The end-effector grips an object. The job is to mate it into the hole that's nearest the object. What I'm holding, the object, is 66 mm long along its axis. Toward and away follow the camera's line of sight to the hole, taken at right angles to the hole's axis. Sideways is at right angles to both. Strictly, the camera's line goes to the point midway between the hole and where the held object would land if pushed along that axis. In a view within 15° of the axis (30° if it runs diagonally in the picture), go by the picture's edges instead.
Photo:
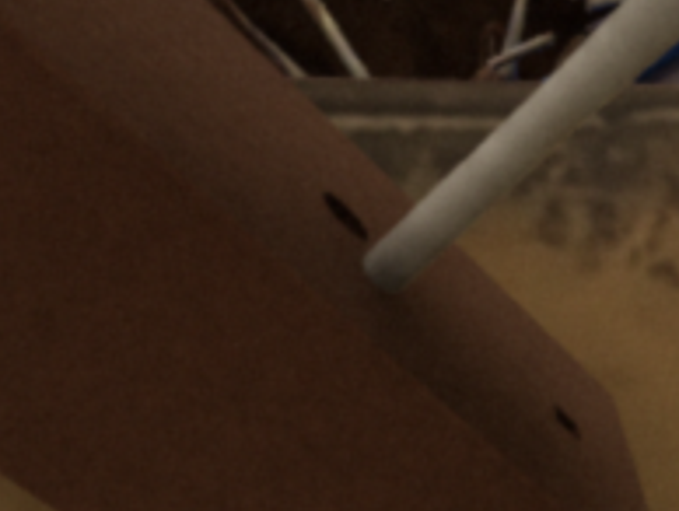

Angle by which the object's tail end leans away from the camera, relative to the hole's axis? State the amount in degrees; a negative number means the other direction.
-7
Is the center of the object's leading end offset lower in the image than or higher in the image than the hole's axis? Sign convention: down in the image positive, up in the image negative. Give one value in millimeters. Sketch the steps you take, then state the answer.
Leading end at (380, 276), hole at (346, 216)
Gap along the axis ≈ 1.0 mm
Pushed straight in, it lands at (372, 283)
Its miss has a component of 66.9 px down in the image
Scale that way ≈ 10.62 px/mm
Offset = 66.9 / 10.62 = 6.3 mm
Final answer: 6.3
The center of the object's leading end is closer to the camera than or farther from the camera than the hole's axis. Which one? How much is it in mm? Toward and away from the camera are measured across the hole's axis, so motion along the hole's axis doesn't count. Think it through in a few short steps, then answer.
Leading end at (380, 276), hole at (346, 216)
Gap along the axis ≈ 1.0 mm
Pushed straight in, it lands at (372, 283)
Its miss has a component of 26.6 px closer to the camera
Scale that way ≈ 2.74 px/mm
Offset = 26.6 / 2.74 = 9.7 mm
Final answer: 9.7 mm closer
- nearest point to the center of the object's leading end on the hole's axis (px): (353, 209)
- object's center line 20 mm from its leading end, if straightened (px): (532, 135)
